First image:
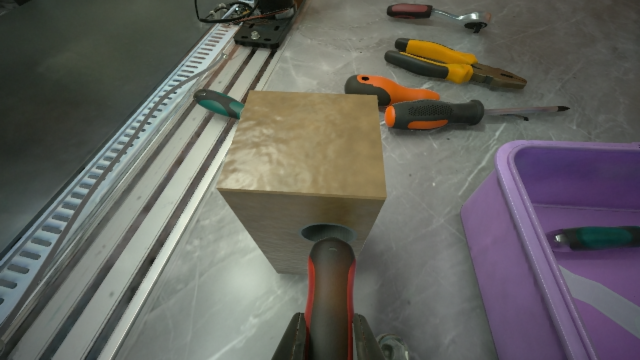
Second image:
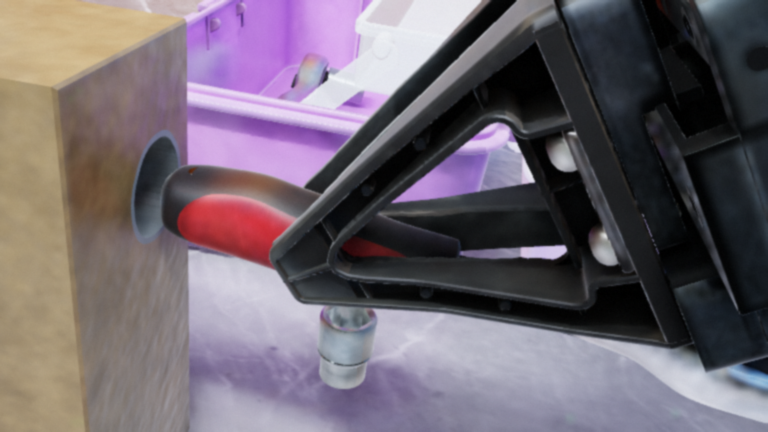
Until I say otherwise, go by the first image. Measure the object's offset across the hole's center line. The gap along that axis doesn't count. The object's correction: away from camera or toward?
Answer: Toward the camera.
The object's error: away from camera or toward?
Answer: Away from the camera.
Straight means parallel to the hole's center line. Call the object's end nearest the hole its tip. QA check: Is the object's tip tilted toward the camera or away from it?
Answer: The tip is tilted 6° toward the camera.
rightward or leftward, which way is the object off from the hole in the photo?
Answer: rightward
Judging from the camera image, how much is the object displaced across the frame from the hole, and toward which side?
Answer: 2.3 mm toward the right
